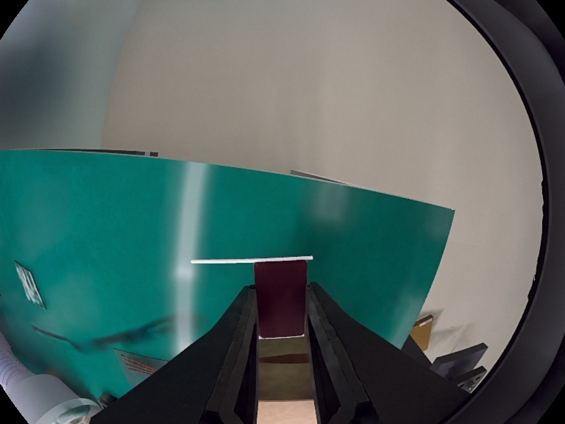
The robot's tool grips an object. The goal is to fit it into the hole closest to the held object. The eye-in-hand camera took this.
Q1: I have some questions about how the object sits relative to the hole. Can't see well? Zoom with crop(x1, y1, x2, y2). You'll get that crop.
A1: crop(150, 180, 390, 420)
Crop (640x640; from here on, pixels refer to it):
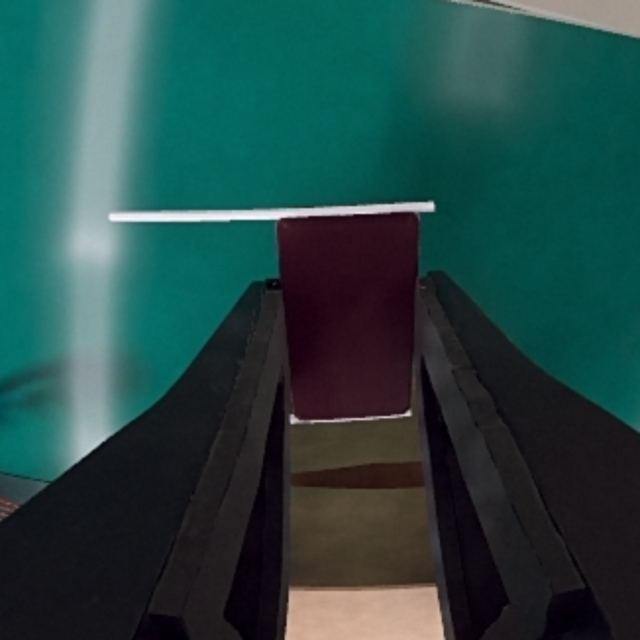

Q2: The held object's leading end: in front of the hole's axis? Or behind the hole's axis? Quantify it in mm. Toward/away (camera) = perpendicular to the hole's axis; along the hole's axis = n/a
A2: In front, 10.9 mm

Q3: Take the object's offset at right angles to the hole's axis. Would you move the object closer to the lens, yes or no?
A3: No

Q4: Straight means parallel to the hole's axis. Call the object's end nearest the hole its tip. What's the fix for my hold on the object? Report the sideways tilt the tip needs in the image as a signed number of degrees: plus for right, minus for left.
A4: -4°

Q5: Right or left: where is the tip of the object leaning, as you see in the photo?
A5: right

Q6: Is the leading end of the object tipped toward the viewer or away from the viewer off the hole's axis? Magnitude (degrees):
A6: 0°

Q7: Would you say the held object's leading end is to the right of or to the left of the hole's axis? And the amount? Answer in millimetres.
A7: Left, 16.4 mm

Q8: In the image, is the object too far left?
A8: Yes

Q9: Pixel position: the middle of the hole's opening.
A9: (369, 476)

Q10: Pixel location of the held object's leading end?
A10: (289, 421)

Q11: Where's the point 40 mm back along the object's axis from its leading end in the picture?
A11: (271, 230)

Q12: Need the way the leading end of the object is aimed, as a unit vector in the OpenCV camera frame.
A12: [0.02, 0.98, 0.20]

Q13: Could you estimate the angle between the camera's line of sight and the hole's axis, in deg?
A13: 41°

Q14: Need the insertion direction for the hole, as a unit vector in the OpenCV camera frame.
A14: [-0.04, 0.98, 0.21]

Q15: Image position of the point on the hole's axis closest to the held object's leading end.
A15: (376, 387)

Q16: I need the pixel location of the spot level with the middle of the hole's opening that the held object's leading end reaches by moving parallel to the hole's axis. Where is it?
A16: (291, 509)
